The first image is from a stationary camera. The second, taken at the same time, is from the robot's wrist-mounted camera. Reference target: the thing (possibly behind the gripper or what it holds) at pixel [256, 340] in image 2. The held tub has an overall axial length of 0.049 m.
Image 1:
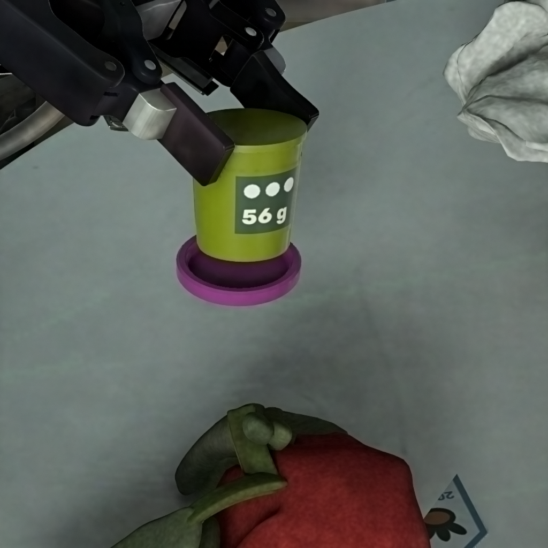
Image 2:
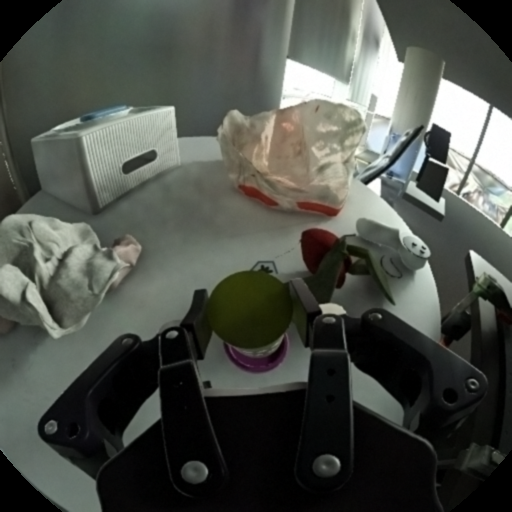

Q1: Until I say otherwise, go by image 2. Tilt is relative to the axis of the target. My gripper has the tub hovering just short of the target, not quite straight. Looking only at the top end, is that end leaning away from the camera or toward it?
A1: Toward the camera.
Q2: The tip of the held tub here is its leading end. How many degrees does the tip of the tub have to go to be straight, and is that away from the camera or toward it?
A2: 10.0°, toward the camera
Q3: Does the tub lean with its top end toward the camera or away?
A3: toward
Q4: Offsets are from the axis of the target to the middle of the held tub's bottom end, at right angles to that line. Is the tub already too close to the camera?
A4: No
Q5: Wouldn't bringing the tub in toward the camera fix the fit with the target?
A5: Yes
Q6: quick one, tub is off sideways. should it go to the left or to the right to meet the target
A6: to the right
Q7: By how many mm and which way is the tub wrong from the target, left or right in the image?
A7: 1 mm left
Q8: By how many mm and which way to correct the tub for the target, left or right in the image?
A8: 1 mm right
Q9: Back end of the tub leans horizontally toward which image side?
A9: Left
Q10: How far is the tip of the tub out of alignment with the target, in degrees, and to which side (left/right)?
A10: 6.5 degrees, right
